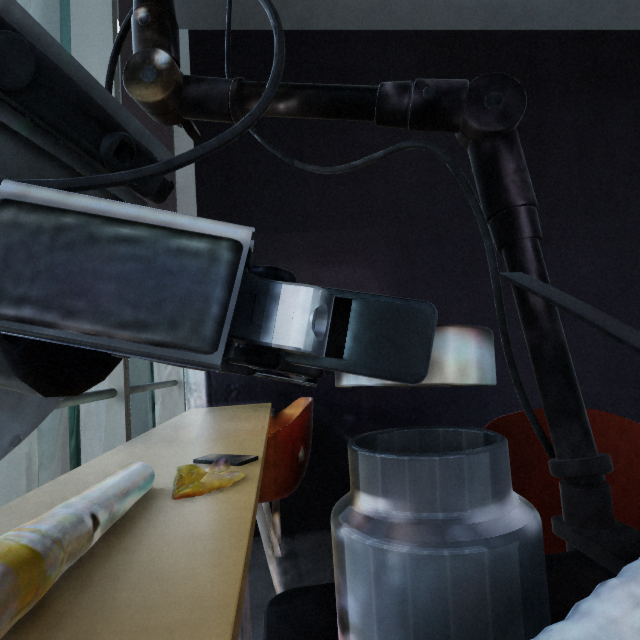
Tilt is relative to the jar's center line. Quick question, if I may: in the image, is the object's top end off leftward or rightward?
It is off 3° rightward.
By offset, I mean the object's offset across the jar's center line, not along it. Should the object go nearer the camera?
Yes
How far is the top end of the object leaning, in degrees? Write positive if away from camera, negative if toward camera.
+4°
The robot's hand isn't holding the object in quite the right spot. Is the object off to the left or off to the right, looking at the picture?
It's off to the left.
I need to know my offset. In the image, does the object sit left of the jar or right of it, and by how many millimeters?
Left of it, 2 mm
